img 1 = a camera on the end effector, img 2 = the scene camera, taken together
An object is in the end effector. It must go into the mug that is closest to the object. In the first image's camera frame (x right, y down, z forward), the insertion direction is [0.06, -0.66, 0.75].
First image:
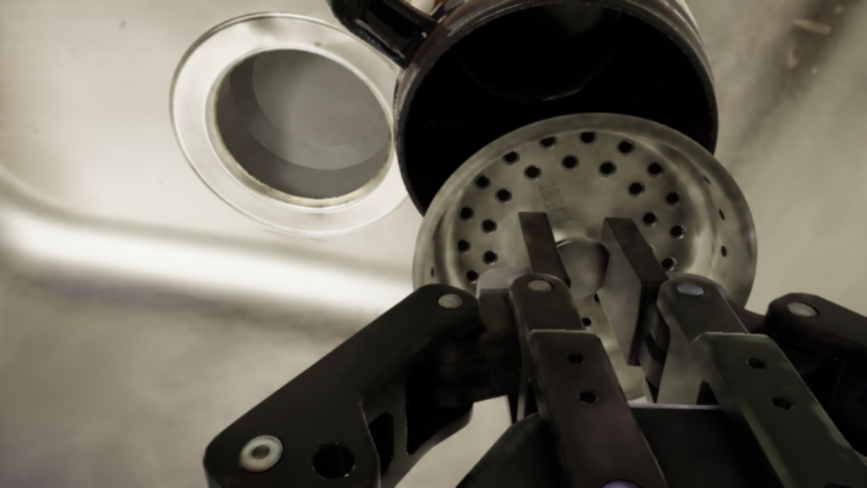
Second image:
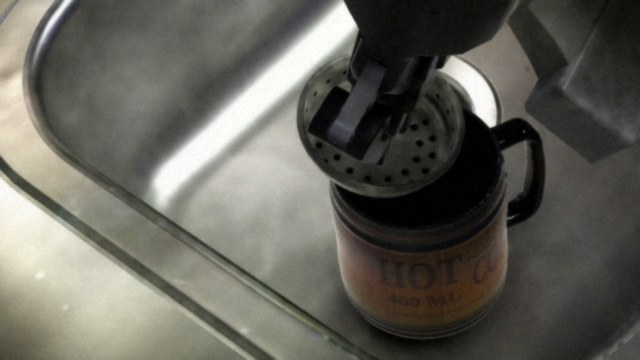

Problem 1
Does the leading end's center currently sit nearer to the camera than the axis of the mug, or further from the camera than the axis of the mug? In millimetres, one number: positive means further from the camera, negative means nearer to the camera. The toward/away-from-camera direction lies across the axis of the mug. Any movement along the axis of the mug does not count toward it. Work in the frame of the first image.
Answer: +20.1
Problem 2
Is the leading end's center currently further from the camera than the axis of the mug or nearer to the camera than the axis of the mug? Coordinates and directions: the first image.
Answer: Further
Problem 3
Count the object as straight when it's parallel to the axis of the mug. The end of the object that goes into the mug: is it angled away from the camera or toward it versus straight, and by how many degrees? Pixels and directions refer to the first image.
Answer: Away from the camera, 12°
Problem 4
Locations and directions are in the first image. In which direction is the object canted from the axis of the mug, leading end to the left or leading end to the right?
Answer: Left
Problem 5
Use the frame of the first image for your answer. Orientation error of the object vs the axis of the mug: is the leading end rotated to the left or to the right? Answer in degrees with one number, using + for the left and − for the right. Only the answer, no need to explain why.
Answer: +3
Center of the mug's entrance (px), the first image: [553, 156]
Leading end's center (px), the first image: [567, 237]
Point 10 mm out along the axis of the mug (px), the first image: [557, 177]
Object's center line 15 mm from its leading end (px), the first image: [575, 265]
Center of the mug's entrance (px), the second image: [416, 161]
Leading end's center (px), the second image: [375, 142]
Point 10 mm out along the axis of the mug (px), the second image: [415, 148]
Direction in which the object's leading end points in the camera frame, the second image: [-0.07, 0.51, 0.86]
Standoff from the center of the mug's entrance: 10.3 mm
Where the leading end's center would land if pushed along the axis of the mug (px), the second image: [377, 155]
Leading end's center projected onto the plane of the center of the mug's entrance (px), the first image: [564, 213]
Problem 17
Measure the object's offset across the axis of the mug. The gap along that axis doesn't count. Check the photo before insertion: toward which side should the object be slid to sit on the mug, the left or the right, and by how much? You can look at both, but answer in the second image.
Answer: The right, 19.2 mm
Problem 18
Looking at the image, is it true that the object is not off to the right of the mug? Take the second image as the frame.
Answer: Yes
